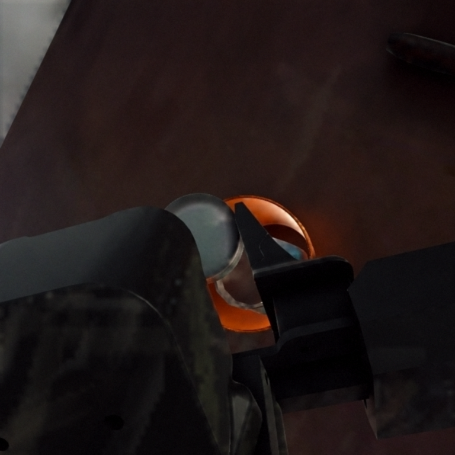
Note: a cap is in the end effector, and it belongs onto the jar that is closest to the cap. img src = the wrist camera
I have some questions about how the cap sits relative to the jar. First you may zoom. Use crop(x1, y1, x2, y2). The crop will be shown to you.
crop(70, 150, 320, 400)
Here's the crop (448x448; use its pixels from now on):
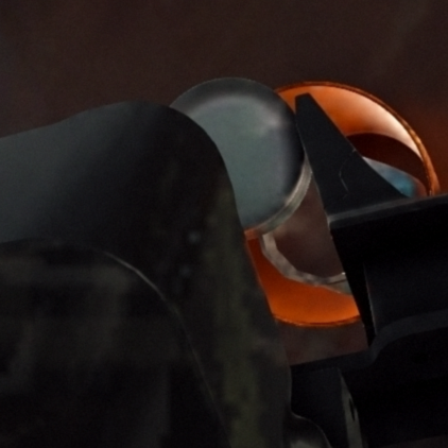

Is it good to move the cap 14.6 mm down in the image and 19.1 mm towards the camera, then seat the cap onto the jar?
No. Tilt the cap's rear end 10 degrees down in the image and 7 degrees away from the camera, pivoting on its leading end. Then make that move, and slide it straight on.
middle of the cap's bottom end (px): (236, 164)
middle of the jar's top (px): (314, 221)
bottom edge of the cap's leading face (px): (228, 241)
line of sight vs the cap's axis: 20 degrees
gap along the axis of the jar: 13.0 mm
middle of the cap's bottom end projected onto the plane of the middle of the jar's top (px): (253, 166)
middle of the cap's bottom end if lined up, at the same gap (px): (300, 222)
